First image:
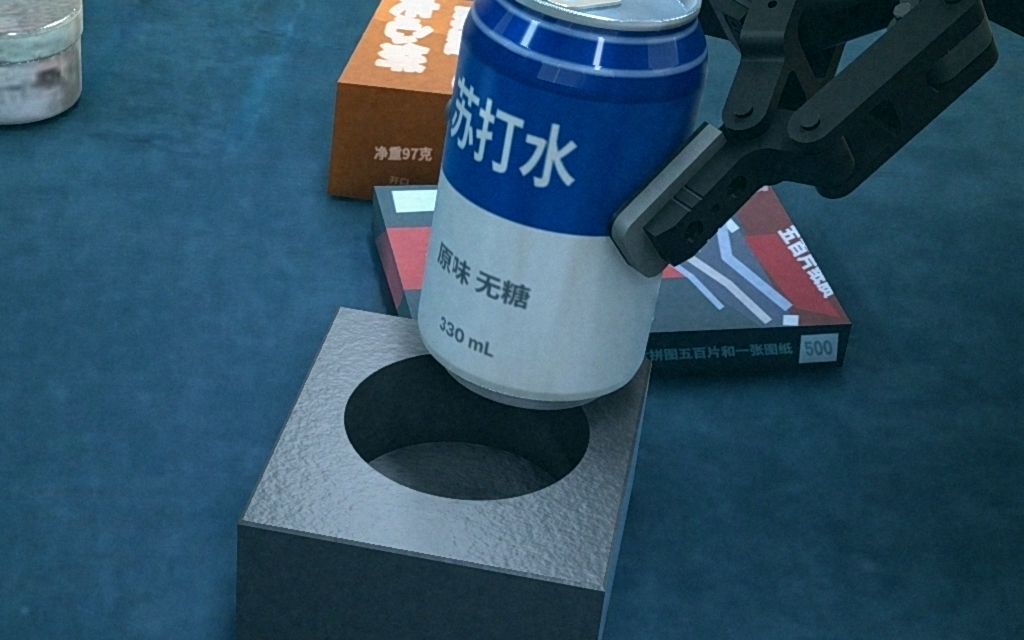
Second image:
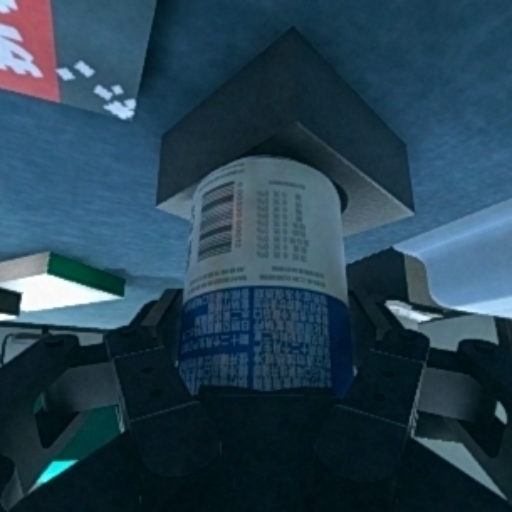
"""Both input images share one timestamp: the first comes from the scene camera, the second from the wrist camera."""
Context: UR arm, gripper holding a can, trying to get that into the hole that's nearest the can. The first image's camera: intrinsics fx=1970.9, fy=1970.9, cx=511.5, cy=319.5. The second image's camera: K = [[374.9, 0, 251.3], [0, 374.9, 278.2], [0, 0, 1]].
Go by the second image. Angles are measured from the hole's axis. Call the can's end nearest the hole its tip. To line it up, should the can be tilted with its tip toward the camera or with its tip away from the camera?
Tilt it 5.6° with its tip toward the camera.
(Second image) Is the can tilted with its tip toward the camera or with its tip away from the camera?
It's tilted 5.6° with its tip away from the camera.
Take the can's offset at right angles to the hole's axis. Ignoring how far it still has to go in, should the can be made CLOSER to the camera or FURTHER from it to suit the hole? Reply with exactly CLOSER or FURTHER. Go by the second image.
FURTHER
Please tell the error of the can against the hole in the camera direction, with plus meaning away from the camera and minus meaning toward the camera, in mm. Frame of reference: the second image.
-26.3 mm
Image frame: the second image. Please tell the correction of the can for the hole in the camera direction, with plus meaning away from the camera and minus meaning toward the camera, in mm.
+26.3 mm
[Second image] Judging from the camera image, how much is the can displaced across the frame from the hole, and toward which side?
7.8 mm toward the left
